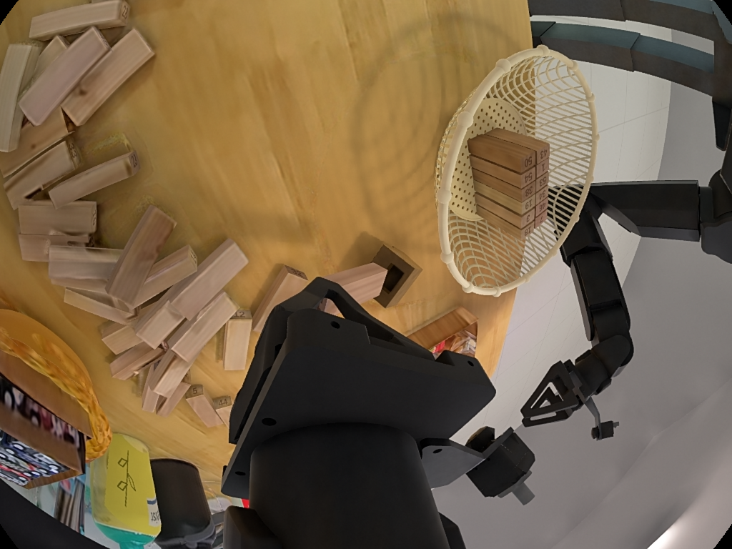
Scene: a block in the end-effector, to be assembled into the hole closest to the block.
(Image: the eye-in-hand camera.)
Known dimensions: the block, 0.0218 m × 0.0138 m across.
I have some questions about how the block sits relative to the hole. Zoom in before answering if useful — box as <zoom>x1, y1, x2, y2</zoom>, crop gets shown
<zoom>330, 220, 440, 330</zoom>
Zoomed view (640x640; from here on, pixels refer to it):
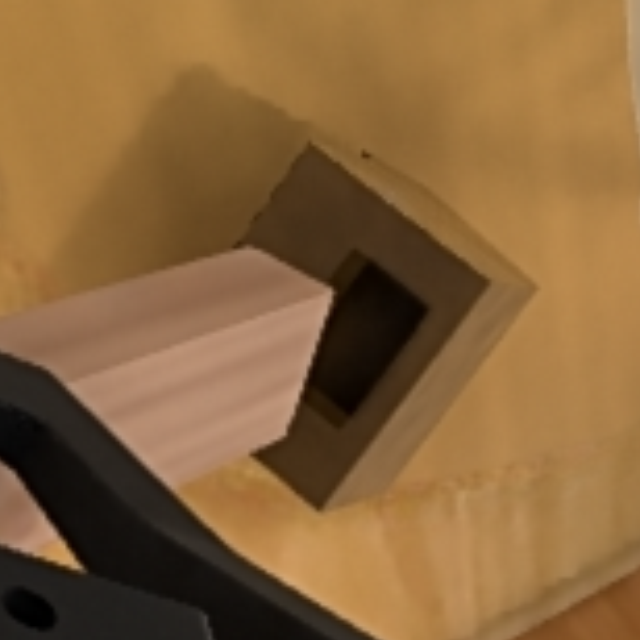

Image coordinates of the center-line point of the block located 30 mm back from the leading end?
(132, 391)

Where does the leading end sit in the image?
(268, 341)

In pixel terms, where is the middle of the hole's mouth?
(347, 339)

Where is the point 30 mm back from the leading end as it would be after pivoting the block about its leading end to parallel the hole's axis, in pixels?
(177, 344)

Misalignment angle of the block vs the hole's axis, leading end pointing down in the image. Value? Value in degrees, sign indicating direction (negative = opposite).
-10

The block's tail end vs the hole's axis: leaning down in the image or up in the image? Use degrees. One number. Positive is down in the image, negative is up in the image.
+10

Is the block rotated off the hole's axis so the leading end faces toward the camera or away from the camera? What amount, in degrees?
Toward, 12 degrees

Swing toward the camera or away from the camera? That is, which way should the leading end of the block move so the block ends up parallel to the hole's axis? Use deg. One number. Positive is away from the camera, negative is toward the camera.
+12

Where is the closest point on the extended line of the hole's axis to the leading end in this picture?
(264, 341)

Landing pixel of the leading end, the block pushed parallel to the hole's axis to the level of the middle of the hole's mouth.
(350, 338)

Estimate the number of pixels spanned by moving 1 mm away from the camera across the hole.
6.4

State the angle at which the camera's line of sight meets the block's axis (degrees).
34 degrees

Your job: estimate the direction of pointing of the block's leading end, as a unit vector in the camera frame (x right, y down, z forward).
[0.55, -0.18, 0.82]

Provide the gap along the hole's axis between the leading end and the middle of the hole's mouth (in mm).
35 mm

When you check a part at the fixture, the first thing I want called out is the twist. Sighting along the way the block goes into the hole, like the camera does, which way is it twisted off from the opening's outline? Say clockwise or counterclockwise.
counterclockwise

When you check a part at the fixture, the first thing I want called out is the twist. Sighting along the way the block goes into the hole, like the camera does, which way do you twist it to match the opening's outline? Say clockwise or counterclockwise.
clockwise
